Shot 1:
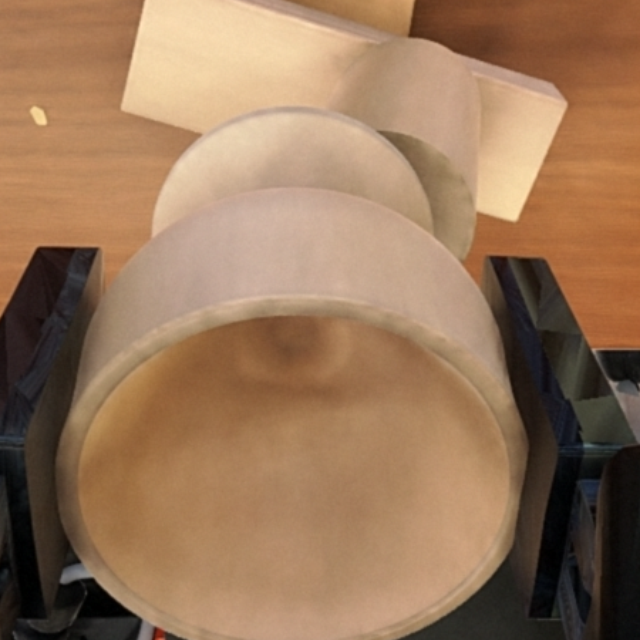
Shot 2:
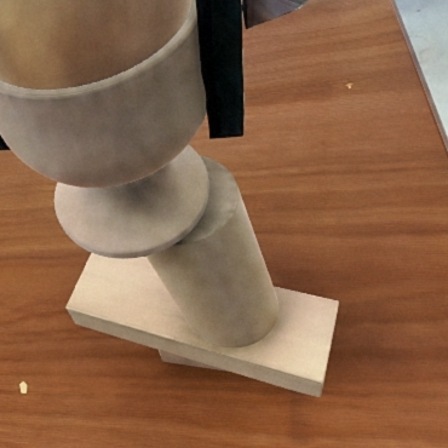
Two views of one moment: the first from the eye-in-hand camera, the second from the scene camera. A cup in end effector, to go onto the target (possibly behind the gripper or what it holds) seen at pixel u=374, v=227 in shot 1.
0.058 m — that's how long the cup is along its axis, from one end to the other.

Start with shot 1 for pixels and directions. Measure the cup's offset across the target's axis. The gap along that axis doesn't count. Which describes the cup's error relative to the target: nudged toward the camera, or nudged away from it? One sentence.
It's nudged toward the camera.
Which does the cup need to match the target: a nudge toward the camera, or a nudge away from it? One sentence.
It needs a nudge away from the camera.
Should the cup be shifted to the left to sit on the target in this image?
No
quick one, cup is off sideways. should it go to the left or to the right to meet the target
to the right
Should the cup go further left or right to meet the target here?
right
